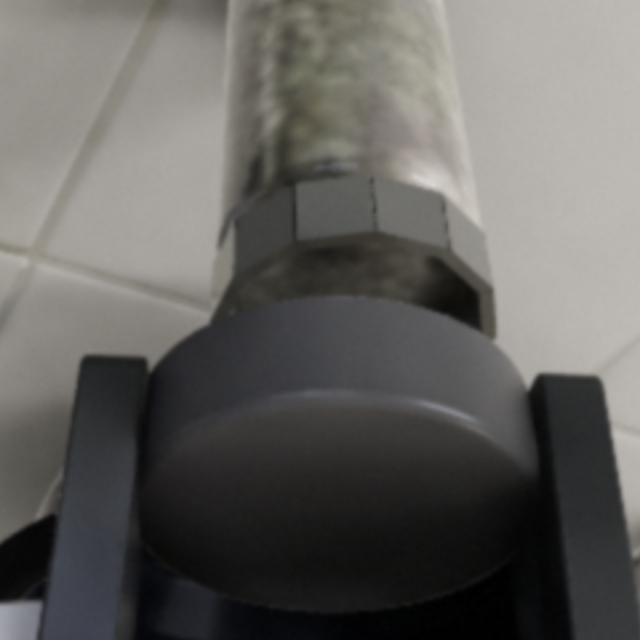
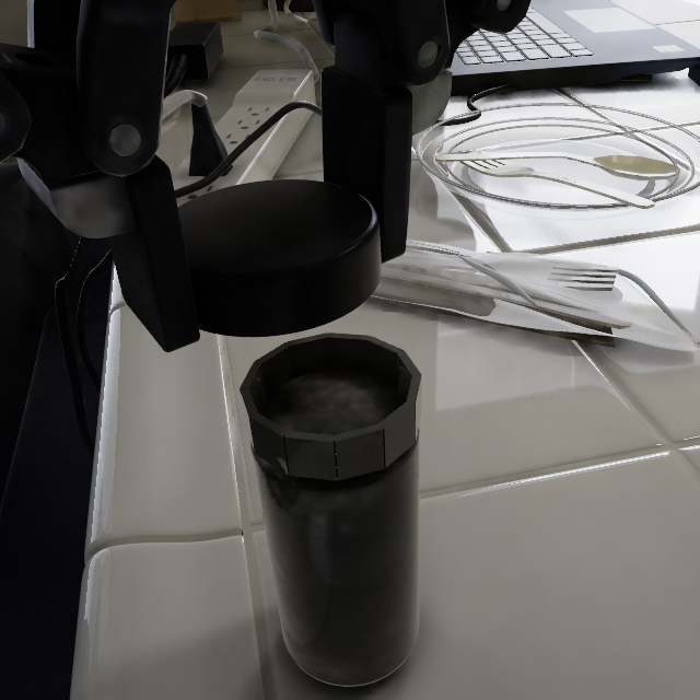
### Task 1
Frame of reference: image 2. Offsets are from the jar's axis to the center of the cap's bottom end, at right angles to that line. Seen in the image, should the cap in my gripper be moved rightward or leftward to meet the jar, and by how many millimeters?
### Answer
Rightward, 9.9 mm

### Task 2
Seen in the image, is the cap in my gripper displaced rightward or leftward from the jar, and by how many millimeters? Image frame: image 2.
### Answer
Leftward, 9.9 mm

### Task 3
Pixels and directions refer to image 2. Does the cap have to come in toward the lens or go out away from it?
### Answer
in
